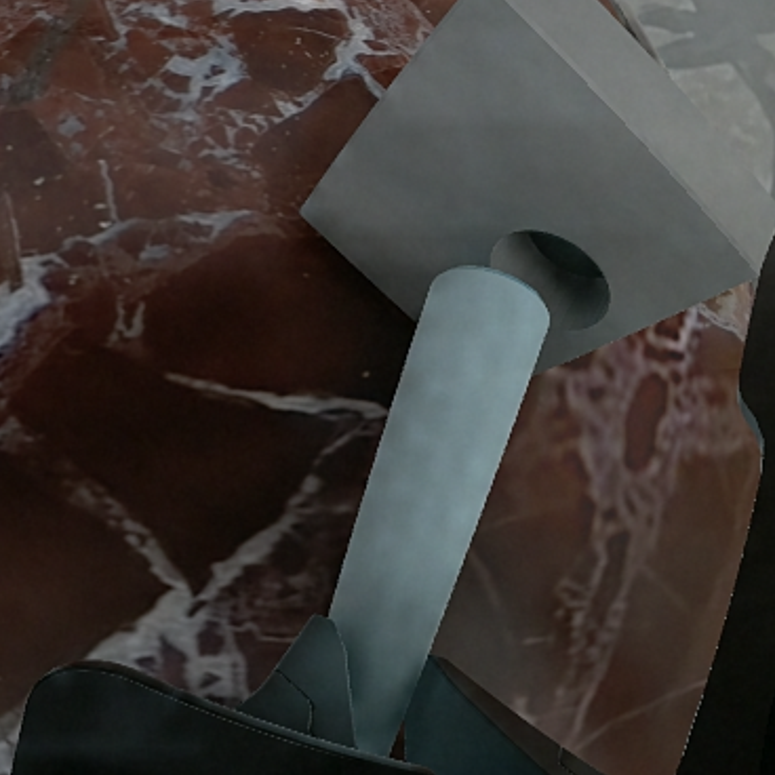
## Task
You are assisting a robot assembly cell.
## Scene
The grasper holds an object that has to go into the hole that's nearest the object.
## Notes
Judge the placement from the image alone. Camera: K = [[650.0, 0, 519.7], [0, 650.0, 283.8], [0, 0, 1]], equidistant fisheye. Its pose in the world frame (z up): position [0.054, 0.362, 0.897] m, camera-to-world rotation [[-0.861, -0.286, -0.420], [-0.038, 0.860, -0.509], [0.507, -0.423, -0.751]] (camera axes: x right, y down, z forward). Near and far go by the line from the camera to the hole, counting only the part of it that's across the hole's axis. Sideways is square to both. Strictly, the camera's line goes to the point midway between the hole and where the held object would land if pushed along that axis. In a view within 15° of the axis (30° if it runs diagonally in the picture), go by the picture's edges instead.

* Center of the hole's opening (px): (548, 283)
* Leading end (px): (493, 295)
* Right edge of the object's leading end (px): (545, 316)
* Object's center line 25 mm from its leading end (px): (459, 393)
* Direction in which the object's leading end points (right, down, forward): [0.26, -0.80, 0.54]
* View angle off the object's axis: 59.2 degrees
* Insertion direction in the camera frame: [0.41, -0.64, 0.64]
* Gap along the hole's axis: 4.3 mm
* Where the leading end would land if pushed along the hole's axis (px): (501, 283)

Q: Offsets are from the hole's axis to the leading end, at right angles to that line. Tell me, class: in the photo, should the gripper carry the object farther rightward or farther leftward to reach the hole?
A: It should carry it farther rightward.

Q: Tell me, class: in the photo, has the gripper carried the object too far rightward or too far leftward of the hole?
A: It has carried it too far leftward.

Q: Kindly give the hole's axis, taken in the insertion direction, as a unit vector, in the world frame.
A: [-0.44, -0.90, 0.00]

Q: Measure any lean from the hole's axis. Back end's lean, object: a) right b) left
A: a

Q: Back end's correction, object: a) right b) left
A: b

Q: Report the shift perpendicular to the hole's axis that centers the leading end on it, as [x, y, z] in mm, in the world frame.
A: [-6.1, 3.0, 10.5]

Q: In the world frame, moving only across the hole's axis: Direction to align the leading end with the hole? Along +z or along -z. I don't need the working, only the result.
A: +z

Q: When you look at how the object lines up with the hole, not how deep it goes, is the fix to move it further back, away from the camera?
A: No

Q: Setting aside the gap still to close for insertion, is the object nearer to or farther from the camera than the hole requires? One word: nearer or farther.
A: farther

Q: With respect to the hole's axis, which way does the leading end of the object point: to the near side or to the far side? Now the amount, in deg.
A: 6.6 degrees to the near side

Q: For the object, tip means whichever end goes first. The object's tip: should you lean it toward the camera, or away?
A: away
